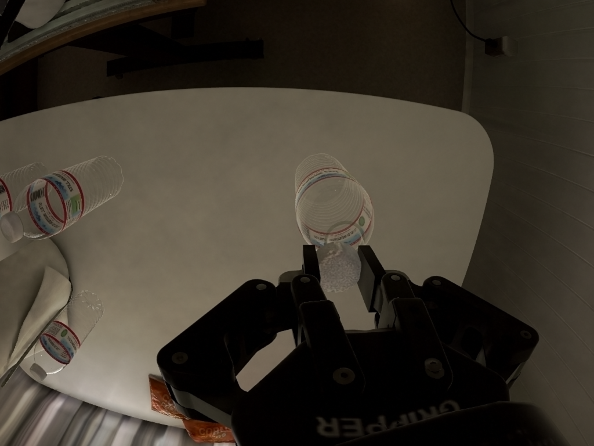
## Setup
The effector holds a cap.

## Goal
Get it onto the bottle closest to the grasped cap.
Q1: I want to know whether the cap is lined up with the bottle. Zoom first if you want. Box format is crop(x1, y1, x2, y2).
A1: crop(280, 200, 390, 310)
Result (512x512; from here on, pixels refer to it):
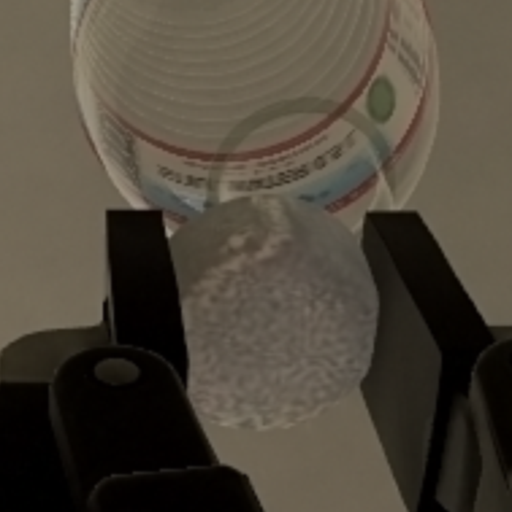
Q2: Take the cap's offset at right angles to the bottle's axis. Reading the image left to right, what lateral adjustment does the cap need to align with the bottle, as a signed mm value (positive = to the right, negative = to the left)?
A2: +10.1 mm
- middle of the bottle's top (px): [314, 221]
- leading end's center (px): [257, 293]
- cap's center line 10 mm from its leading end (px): [268, 335]
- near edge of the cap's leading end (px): [224, 199]
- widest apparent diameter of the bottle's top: 163 px
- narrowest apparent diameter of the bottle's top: 140 px
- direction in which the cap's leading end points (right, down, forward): [-0.02, -0.39, 0.92]
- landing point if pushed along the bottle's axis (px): [240, 231]
